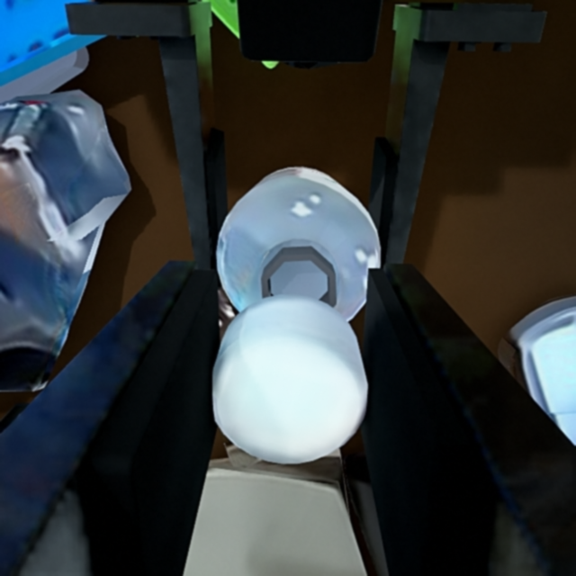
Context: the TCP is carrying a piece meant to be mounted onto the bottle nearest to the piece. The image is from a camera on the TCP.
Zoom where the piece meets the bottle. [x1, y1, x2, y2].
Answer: [140, 230, 400, 490]
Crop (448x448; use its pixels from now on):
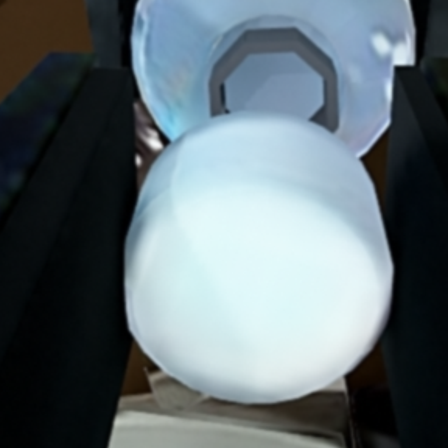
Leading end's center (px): [258, 223]
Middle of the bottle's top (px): [274, 105]
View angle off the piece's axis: 28°
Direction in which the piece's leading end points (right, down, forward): [0.02, -0.34, 0.94]
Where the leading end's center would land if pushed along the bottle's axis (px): [260, 121]
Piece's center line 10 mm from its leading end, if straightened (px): [257, 272]
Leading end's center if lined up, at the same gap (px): [277, 202]
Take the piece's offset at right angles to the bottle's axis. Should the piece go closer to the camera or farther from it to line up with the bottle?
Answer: Closer
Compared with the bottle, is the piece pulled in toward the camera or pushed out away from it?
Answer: Pushed out
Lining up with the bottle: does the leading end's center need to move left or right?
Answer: Right
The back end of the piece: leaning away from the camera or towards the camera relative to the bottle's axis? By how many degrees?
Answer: 5° away
